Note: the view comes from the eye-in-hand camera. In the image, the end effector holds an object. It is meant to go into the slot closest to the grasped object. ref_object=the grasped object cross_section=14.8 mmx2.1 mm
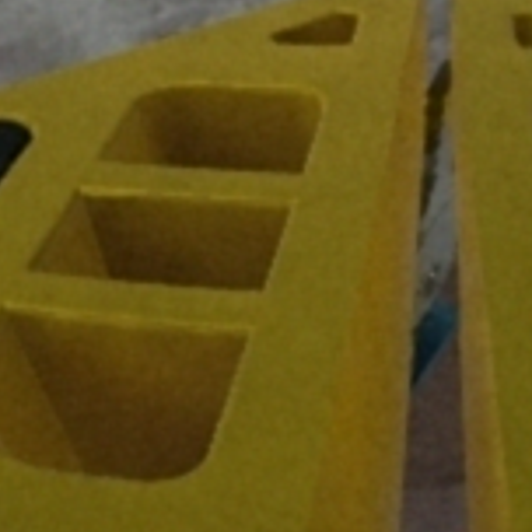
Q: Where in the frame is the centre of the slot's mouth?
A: (403, 367)
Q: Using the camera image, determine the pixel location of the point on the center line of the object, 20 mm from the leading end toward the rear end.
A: (436, 166)
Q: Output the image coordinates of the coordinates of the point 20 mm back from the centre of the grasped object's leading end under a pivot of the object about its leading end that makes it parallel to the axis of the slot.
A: (440, 163)
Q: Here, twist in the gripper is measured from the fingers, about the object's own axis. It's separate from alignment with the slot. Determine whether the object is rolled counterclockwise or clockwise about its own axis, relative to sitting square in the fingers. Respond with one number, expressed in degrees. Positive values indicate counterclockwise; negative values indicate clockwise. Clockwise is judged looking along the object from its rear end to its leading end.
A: -25
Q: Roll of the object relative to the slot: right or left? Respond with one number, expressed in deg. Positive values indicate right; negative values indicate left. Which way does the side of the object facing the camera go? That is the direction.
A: 0
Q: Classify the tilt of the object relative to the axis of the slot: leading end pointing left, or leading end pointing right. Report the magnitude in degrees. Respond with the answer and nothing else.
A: 1° right
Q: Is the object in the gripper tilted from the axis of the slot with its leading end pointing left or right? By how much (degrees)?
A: 1° right
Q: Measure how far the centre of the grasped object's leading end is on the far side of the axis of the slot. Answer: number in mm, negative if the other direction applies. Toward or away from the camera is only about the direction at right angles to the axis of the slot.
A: -3.0
